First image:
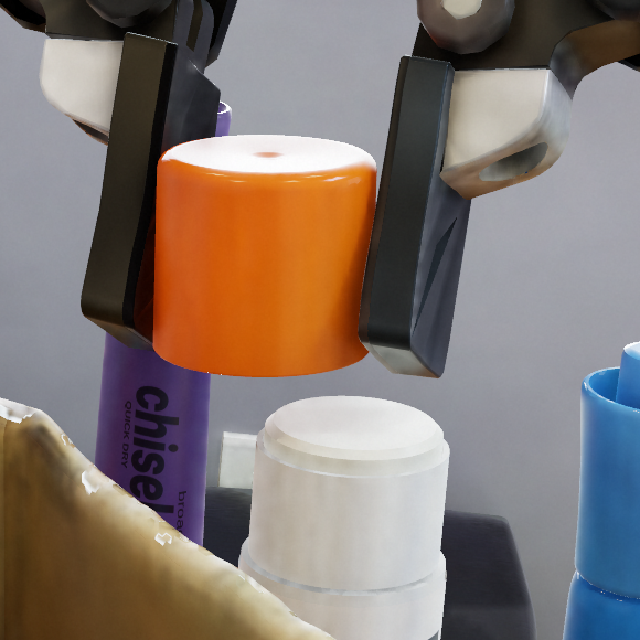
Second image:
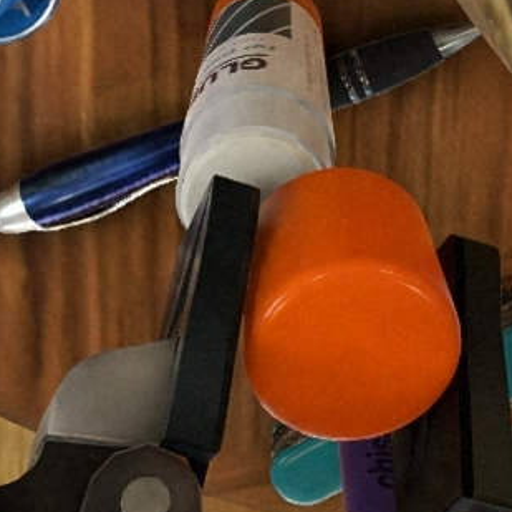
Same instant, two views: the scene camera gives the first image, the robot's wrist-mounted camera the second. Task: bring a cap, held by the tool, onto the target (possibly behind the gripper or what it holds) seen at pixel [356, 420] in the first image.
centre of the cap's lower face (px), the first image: (262, 347)
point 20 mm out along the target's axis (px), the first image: (367, 270)
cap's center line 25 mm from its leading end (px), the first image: (263, 155)
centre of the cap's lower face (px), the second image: (336, 249)
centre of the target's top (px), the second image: (253, 207)
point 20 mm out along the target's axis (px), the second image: (250, 276)
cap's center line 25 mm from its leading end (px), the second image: (360, 359)
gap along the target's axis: 8.2 mm
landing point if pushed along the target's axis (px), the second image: (333, 222)
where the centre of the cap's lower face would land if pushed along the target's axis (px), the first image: (258, 408)
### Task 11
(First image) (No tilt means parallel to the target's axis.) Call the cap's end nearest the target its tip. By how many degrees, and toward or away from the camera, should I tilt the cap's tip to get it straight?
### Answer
2 degrees, away from the camera.
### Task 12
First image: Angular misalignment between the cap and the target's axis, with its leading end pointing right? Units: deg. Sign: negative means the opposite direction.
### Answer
3
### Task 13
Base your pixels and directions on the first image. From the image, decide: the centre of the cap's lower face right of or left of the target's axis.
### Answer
left
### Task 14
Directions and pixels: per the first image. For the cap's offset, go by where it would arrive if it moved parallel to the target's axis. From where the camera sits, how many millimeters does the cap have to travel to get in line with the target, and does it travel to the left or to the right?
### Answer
12.5 mm, to the right
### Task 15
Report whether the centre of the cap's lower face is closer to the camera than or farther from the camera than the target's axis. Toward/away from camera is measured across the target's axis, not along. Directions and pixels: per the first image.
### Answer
farther
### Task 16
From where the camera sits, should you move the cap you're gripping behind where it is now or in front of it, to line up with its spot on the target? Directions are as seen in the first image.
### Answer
In front
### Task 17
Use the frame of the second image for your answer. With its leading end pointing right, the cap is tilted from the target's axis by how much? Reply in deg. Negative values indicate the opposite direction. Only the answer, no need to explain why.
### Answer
-3
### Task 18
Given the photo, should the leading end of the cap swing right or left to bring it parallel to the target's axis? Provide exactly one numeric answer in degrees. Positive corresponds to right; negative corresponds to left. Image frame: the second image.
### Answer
3
